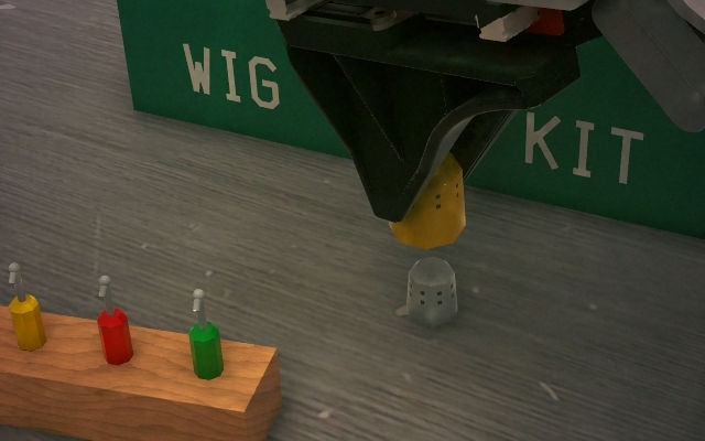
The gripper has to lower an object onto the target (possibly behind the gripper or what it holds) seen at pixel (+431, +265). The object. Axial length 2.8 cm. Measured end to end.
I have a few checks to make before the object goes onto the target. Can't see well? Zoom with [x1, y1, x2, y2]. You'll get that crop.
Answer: [330, 160, 470, 300]
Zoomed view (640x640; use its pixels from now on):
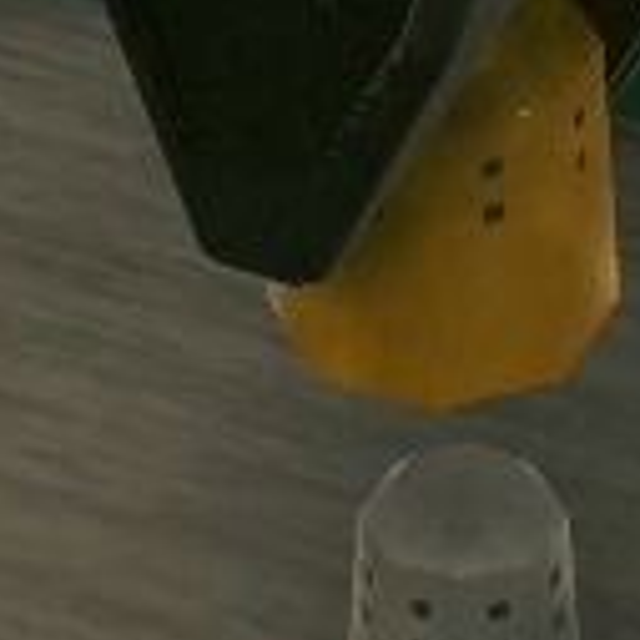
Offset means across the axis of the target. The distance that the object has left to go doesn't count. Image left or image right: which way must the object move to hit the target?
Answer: Image right
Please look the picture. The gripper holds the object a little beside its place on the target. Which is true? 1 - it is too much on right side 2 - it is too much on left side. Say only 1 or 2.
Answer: 2
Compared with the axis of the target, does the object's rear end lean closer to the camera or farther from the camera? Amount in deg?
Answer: Closer, 3.7 degrees
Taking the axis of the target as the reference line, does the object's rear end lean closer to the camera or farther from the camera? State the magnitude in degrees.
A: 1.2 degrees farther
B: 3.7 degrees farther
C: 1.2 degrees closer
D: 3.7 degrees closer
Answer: D
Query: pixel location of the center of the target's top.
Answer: [462, 483]
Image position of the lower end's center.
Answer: [442, 301]
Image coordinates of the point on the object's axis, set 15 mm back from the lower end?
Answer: [438, 146]
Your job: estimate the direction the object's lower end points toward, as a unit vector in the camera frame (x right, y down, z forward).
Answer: [0.06, 0.79, 0.61]
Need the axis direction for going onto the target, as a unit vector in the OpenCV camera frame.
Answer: [0.04, 0.83, 0.56]
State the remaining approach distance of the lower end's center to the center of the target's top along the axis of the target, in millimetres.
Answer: 18 mm
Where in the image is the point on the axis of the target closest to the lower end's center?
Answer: [461, 292]
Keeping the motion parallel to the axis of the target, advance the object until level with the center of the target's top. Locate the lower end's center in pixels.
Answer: [445, 492]
